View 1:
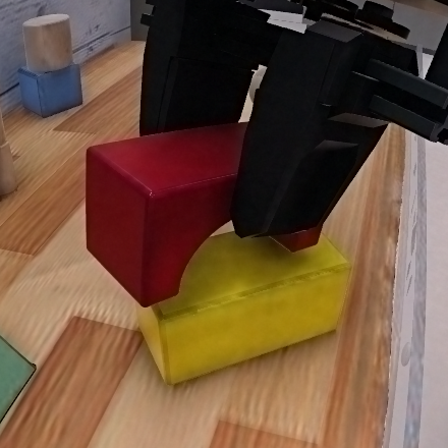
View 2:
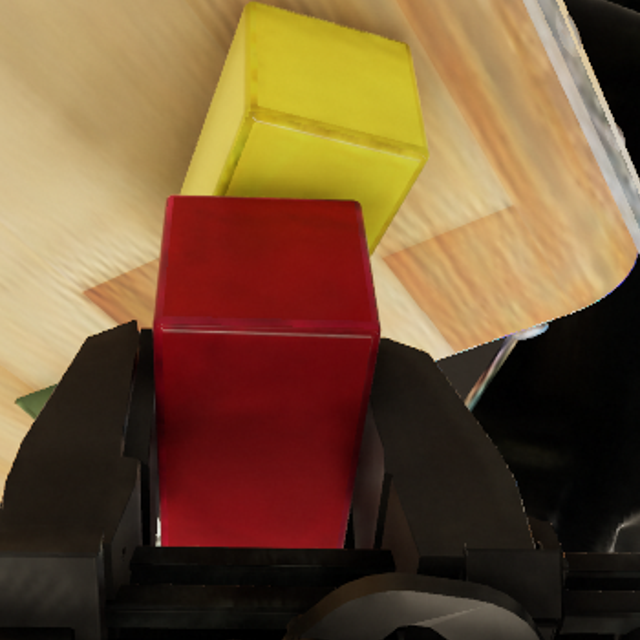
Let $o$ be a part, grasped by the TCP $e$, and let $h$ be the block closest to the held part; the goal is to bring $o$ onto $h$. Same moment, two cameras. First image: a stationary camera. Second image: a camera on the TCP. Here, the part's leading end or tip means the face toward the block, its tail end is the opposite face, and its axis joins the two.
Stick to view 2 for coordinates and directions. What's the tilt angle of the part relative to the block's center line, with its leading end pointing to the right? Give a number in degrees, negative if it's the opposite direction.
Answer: 0

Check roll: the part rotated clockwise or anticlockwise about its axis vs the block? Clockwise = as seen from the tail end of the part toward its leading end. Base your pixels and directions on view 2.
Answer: Anticlockwise

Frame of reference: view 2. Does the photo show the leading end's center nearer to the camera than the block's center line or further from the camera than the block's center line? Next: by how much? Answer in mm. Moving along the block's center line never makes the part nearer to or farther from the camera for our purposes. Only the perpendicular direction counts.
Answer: Further, 10.0 mm

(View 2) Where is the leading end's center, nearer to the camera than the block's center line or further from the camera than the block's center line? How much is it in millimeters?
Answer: Further, 10.0 mm

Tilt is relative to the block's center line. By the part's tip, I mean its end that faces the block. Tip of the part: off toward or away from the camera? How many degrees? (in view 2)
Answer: Away, 8°
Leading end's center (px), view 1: [207, 246]
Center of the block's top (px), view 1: [242, 258]
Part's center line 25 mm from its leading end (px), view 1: [220, 163]
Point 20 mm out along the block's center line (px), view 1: [245, 200]
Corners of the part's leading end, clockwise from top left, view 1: [84, 250], [253, 202], [318, 246], [143, 311]
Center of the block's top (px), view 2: [277, 269]
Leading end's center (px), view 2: [255, 339]
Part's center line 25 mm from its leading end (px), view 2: [257, 452]
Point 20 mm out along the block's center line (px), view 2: [279, 364]
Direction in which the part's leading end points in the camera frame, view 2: [-0.01, -0.66, 0.75]
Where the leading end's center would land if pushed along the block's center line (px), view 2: [255, 307]
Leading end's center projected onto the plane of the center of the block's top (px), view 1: [207, 266]

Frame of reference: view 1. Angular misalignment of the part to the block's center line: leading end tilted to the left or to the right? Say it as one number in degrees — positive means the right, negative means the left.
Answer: -6

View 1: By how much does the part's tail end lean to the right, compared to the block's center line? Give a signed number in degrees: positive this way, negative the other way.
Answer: 6
